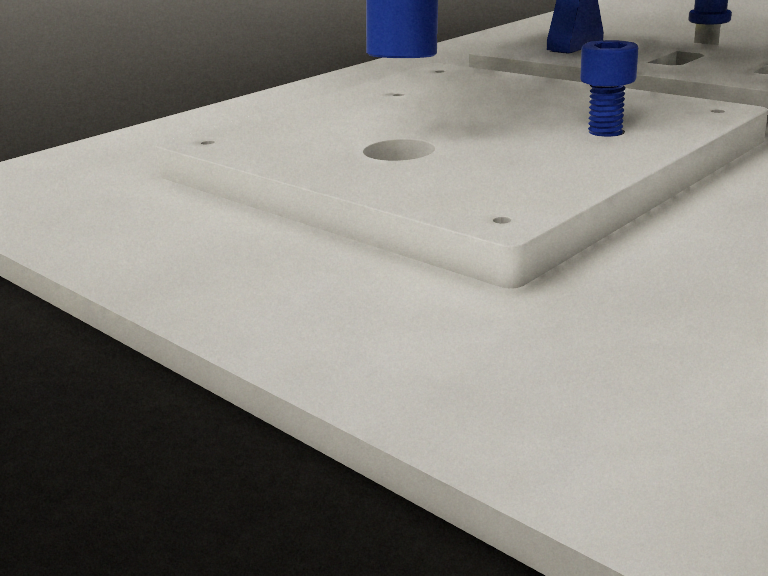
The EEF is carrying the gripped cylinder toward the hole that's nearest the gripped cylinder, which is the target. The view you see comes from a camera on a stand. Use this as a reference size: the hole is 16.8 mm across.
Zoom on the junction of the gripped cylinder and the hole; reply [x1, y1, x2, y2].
[270, 0, 520, 250]
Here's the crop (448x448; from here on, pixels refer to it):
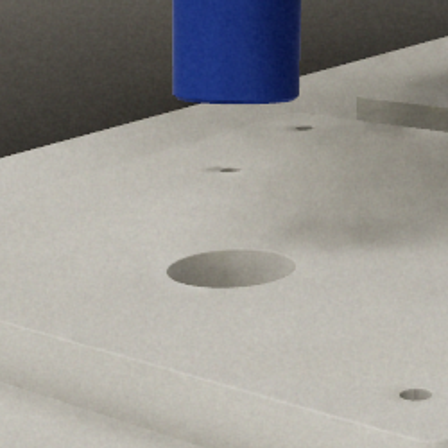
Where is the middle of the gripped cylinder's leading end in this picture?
(235, 98)
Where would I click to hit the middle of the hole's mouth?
(231, 267)
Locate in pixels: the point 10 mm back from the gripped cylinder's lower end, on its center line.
(236, 15)
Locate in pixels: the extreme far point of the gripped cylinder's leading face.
(235, 93)
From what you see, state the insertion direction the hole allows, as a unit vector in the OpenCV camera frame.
[0.05, 0.90, 0.43]
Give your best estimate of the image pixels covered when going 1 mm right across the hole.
7.7
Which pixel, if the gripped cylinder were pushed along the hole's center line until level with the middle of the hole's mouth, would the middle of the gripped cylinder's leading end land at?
(243, 263)
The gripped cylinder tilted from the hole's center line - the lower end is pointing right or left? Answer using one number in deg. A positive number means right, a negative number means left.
-3
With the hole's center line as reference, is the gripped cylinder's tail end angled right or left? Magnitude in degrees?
right, 3°
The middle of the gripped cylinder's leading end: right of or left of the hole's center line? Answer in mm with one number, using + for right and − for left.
2
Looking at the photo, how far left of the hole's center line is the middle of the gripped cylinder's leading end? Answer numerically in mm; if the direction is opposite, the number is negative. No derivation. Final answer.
-2
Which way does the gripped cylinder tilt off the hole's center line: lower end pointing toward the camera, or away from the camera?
toward
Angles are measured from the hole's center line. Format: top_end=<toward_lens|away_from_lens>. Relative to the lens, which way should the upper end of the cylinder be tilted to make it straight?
top_end=toward_lens
